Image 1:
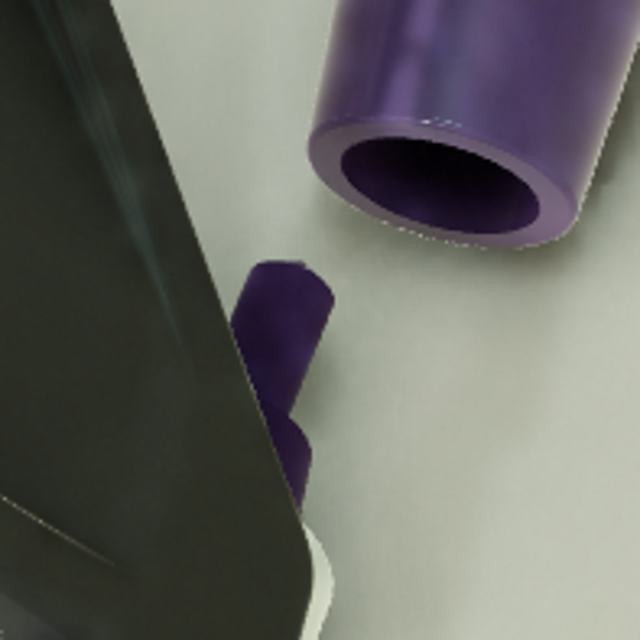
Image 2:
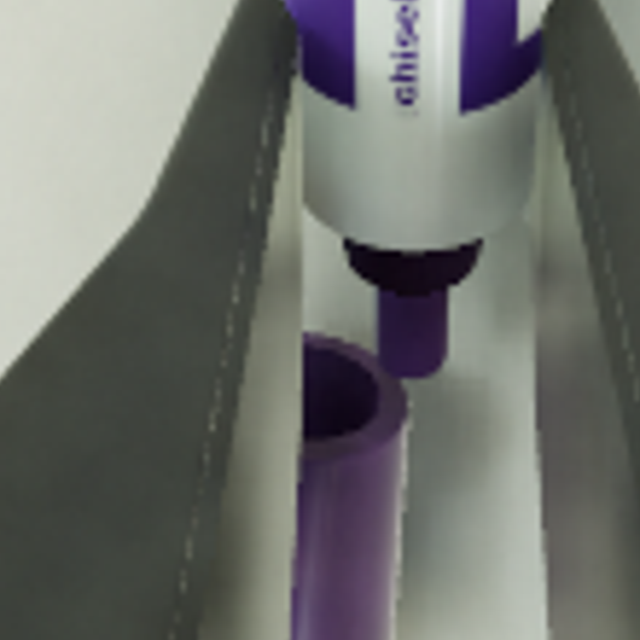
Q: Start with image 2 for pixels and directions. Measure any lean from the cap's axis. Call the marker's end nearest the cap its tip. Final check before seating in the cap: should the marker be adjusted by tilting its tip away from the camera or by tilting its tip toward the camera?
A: It should be adjusted by tilting its tip 11° toward the camera.
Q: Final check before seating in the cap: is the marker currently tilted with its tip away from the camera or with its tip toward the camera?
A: It is tilted with its tip 11° away from the camera.
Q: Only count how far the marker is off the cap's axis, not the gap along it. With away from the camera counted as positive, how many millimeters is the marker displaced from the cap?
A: -2.4 mm
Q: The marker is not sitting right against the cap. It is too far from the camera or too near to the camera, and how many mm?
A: Too near to the camera, by 2.4 mm.
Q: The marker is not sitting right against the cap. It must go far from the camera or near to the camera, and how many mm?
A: Far from the camera, by 2.4 mm.
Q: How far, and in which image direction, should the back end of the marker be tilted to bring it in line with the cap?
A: 6° to the right
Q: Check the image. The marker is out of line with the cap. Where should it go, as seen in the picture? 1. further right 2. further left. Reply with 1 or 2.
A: 2
